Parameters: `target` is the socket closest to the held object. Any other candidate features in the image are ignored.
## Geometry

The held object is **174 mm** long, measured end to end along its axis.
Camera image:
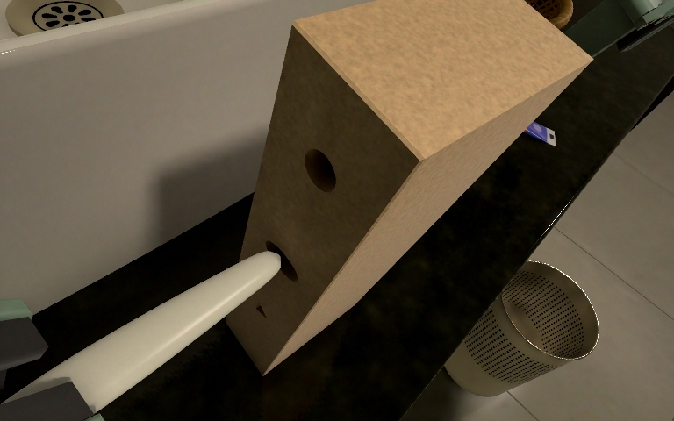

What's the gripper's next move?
Swing the held object's tail end 5° towards the camera, pivoting on its leading end. Shift the held object 1 mm down in the image and 6 mm away from the camera. Then guide it straight in.
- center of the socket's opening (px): [281, 261]
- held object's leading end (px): [279, 256]
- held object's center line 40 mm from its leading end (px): [121, 359]
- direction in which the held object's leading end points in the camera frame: [0.75, -0.48, 0.45]
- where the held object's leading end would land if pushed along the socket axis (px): [285, 252]
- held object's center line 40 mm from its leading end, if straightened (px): [117, 354]
